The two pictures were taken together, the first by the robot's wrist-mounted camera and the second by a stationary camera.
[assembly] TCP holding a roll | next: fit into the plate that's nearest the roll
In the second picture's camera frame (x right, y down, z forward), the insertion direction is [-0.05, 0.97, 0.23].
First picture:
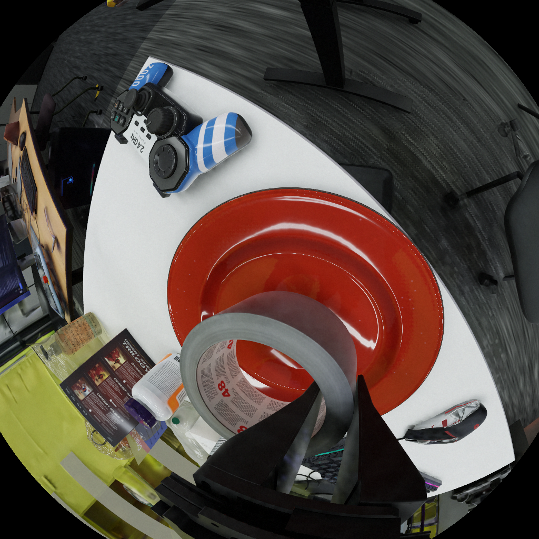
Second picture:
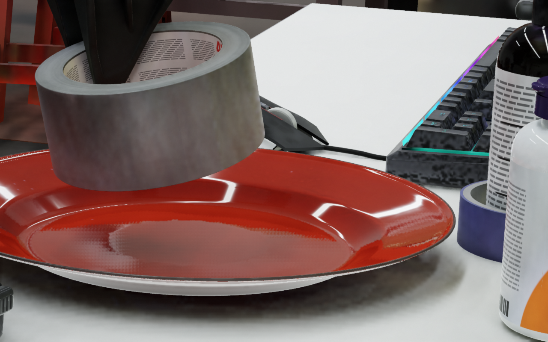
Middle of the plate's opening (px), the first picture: (287, 352)
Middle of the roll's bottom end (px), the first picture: (282, 361)
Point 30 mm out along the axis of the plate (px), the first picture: (275, 377)
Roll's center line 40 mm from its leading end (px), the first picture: (260, 394)
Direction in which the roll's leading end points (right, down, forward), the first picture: [0.36, -0.11, 0.92]
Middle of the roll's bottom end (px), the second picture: (159, 149)
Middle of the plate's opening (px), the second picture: (190, 201)
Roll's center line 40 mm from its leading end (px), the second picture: (144, 71)
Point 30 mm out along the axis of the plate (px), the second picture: (192, 141)
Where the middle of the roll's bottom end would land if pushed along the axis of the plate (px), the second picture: (157, 202)
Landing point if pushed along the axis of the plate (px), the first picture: (292, 339)
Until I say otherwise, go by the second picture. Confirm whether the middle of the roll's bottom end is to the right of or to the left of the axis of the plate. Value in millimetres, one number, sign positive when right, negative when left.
-15.9
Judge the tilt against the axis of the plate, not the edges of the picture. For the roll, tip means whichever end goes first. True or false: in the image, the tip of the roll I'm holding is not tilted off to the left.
True
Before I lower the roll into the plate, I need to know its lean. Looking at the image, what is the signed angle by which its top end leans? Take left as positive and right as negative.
11°
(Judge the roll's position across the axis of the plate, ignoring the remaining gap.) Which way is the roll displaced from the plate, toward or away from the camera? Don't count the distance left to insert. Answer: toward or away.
toward
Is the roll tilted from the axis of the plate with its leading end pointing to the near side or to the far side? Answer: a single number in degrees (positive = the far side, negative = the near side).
8
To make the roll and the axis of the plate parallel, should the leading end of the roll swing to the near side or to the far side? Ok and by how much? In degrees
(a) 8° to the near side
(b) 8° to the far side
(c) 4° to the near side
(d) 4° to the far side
a
